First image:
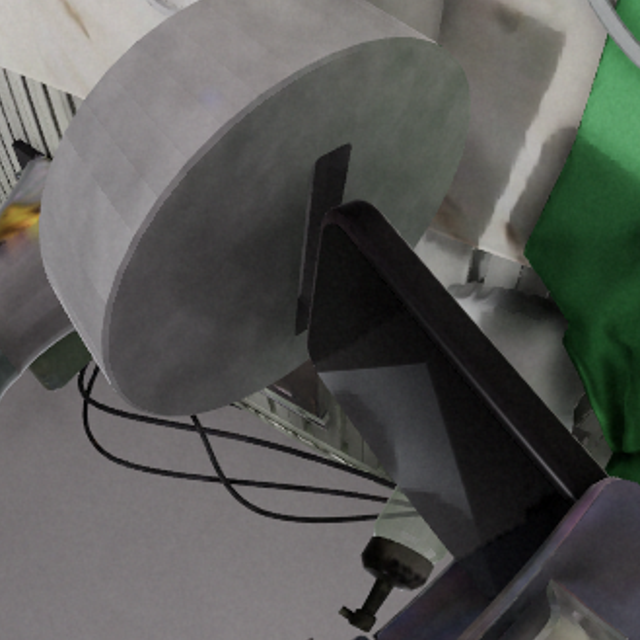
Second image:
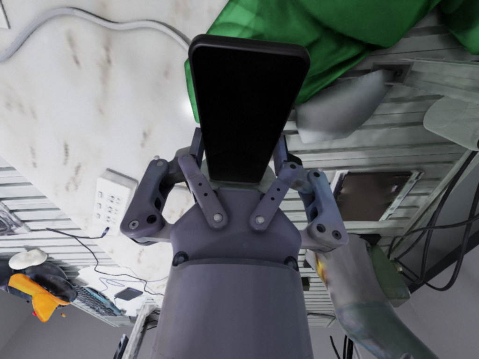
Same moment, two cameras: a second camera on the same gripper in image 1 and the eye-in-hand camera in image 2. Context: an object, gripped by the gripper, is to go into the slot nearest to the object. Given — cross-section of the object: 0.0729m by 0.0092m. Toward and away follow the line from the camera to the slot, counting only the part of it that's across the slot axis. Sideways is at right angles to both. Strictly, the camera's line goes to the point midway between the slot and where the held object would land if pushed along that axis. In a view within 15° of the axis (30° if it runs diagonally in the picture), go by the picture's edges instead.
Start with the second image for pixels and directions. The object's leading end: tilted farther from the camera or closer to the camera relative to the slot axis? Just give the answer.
Farther
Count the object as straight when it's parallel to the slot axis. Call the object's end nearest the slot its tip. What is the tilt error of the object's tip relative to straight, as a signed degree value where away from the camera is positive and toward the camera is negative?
+10°
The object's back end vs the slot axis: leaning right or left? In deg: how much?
1 degree right
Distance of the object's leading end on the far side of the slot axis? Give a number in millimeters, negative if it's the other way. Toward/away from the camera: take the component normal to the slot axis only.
-4.6
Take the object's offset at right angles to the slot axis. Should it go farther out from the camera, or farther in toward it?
Farther out from the camera, 4.6 mm.
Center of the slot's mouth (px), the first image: [317, 256]
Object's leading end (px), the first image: [324, 282]
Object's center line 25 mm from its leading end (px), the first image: [378, 357]
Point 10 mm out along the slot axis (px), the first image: [342, 280]
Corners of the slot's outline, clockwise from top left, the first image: [311, 161], [352, 140], [322, 317], [294, 338]
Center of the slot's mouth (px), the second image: [235, 180]
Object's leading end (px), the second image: [235, 179]
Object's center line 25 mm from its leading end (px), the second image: [236, 171]
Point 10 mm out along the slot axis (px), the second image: [235, 176]
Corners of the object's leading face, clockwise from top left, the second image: [213, 175], [256, 178], [256, 183], [212, 180]
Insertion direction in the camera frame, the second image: [-0.07, 0.60, 0.80]
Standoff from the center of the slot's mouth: 7.6 mm
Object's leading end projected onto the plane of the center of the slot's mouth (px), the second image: [234, 182]
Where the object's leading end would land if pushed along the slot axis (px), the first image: [305, 264]
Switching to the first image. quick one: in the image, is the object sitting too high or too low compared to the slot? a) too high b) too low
b
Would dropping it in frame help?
No
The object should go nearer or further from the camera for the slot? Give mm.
Further, 2.4 mm.
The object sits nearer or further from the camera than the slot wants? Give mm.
Nearer, 2.4 mm.
